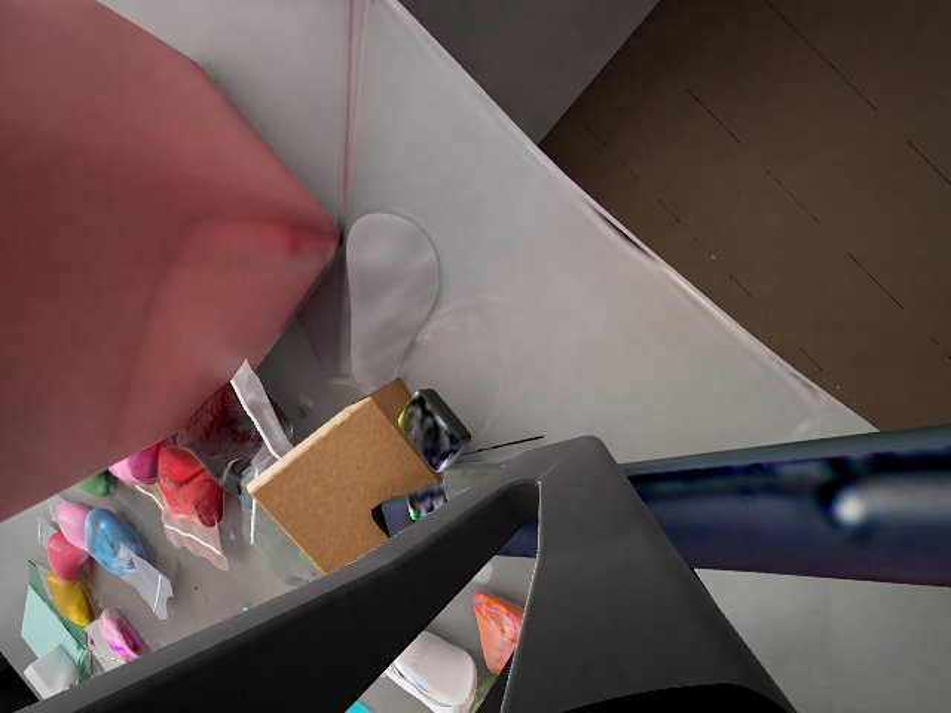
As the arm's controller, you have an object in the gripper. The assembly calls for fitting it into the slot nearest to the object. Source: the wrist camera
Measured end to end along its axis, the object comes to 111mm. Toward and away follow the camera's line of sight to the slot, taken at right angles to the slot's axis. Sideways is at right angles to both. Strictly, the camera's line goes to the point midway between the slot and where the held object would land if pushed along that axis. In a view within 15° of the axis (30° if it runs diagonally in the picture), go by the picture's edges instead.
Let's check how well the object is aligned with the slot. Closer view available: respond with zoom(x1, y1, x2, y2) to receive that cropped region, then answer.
zoom(320, 450, 470, 600)
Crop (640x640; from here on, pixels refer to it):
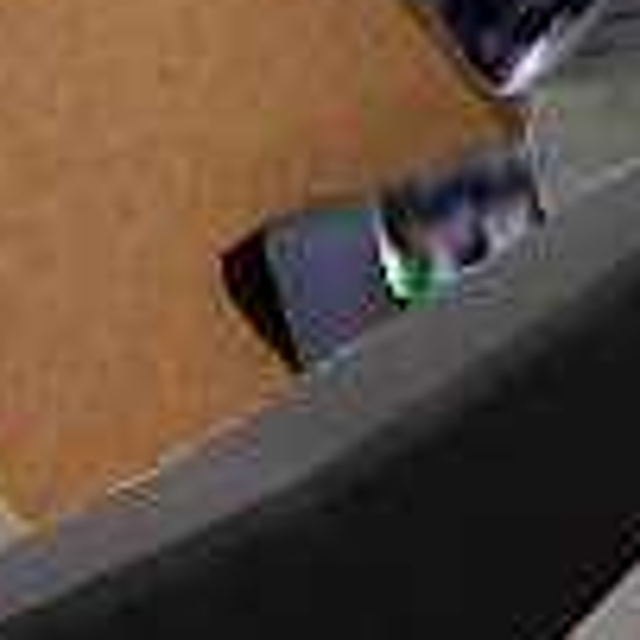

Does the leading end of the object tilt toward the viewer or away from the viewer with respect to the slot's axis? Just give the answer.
Toward

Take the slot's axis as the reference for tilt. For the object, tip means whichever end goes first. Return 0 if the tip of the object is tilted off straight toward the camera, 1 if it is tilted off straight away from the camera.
0

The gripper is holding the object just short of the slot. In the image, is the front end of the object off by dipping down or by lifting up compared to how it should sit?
down
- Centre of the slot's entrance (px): (312, 313)
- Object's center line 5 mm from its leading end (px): (355, 306)
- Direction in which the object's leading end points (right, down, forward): [-0.66, 0.31, 0.68]
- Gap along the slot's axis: 1 mm
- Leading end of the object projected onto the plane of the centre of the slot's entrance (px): (309, 303)
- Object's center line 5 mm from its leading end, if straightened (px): (344, 317)
